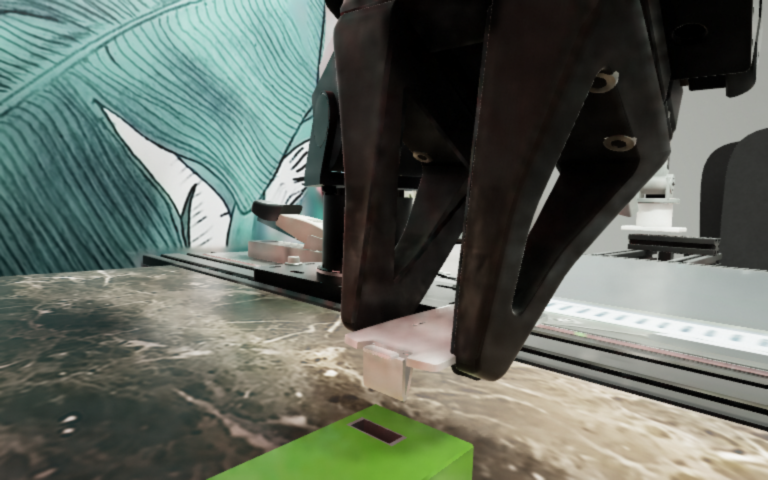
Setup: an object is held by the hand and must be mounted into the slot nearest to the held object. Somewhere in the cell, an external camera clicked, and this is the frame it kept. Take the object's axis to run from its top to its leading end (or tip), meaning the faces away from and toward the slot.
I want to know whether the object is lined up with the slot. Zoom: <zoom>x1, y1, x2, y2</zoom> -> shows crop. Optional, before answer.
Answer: <zoom>300, 290, 490, 480</zoom>
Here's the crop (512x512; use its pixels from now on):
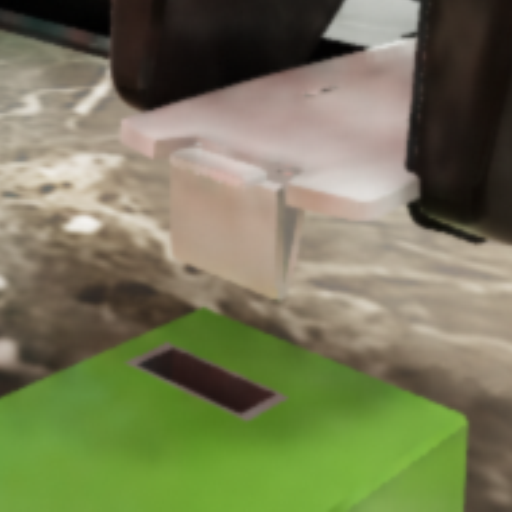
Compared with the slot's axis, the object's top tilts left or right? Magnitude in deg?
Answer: 1° right
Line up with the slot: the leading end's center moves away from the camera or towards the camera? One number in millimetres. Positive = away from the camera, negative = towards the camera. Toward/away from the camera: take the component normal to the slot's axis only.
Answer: 5.9
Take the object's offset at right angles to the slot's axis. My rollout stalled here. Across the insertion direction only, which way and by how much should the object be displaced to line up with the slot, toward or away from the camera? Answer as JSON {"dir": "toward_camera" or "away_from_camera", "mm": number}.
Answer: {"dir": "away_from_camera", "mm": 5.9}
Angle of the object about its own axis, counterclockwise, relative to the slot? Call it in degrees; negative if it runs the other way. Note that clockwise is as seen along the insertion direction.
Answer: 1
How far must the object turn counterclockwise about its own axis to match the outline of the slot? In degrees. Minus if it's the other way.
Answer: -1
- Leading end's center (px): (229, 277)
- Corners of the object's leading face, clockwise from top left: (170, 260), (187, 253), (291, 295), (274, 304)
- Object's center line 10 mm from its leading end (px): (235, 150)
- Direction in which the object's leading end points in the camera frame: [-0.05, 0.99, 0.09]
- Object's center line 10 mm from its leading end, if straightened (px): (233, 149)
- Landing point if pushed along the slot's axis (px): (224, 417)
